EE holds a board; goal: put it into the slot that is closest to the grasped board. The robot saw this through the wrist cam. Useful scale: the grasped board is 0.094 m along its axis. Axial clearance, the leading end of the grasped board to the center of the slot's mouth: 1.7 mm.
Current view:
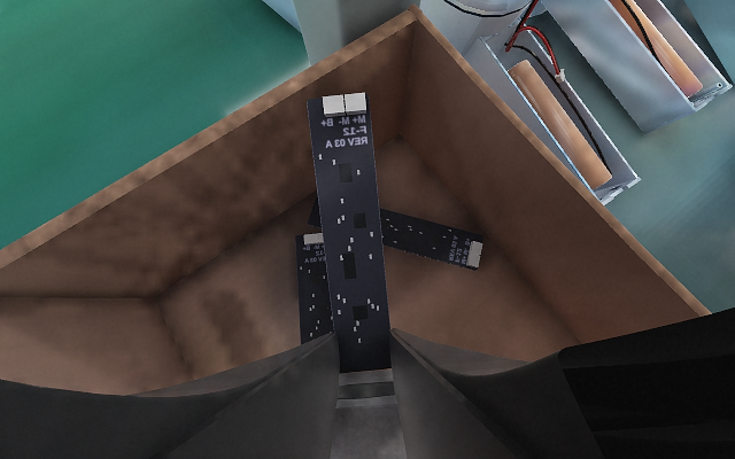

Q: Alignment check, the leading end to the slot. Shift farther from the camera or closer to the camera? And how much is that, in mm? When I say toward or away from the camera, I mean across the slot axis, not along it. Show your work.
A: Leading end at [366, 370], slot at [369, 390]
Gap along the axis ≈ 1.7 mm
Pushed straight in, it lands at [367, 374]
Its miss has a component of 15.7 px farther from the camera
Scale that way ≈ 1.8 px/mm
Offset = 15.7 / 1.8 = 8.7 mm
So: 8.7 mm closer

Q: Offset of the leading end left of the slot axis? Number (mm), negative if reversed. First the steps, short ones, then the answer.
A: Leading end at [366, 370], slot at [369, 390]
Gap along the axis ≈ 1.7 mm
Pushed straight in, it lands at [367, 374]
Its miss has a component of 0.8 px left
Scale that way ≈ 2.9 px/mm
Offset = 0.8 / 2.9 = 0.3 mm
So: 0.3

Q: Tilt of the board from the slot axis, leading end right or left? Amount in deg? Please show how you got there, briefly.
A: Leading end at [366, 370]
50 mm back along its center line: [352, 233]
If it were straight, that would be at [355, 232]
The difference has a component of 2.6 px left
At about 2.93 px/mm, that's 2.6 / 2.93 = 0.9 mm
Its rear end leans asin(0.9 / 50) = 1° that way, so its leading end points right
So: 1° right

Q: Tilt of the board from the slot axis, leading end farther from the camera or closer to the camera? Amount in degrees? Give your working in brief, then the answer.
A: If it were straight, the board would be seen about 59° from end-on
It's seen about 56° from end-on
Its rear end leans 59 - 56 = 3° closer to the camera, so its leading end points farther from the camera
So: 3° farther
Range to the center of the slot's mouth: 10.6 cm
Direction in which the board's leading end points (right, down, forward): [0.10, 0.99, 0.13]
